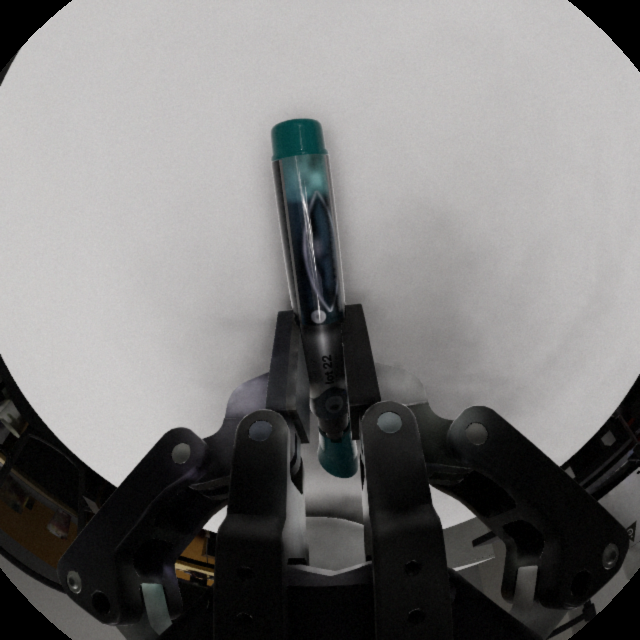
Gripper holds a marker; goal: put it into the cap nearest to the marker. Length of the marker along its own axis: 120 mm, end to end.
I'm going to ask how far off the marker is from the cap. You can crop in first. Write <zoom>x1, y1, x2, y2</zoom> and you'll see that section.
<zoom>310, 400, 410, 500</zoom>
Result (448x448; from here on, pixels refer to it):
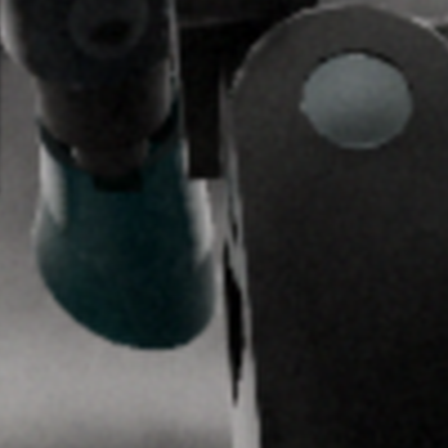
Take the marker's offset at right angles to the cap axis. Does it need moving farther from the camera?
Yes.
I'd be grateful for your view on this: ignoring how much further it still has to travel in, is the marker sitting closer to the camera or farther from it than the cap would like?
closer
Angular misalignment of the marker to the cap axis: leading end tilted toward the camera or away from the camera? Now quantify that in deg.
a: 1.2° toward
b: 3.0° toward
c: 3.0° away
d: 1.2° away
b
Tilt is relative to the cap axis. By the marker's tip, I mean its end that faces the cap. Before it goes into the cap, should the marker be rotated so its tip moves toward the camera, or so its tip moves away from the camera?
It should be rotated so its tip moves away from the camera.
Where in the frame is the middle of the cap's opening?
[114, 113]
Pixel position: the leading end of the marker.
[123, 183]
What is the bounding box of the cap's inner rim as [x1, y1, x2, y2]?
[49, 64, 178, 165]
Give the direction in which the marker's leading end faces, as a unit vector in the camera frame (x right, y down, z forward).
[0.11, 0.88, 0.46]
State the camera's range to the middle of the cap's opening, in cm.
13.4 cm
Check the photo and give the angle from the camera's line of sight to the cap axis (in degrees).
37.6
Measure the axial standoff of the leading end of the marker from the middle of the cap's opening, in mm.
0.8
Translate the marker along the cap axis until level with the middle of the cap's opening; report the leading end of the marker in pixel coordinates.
[124, 187]
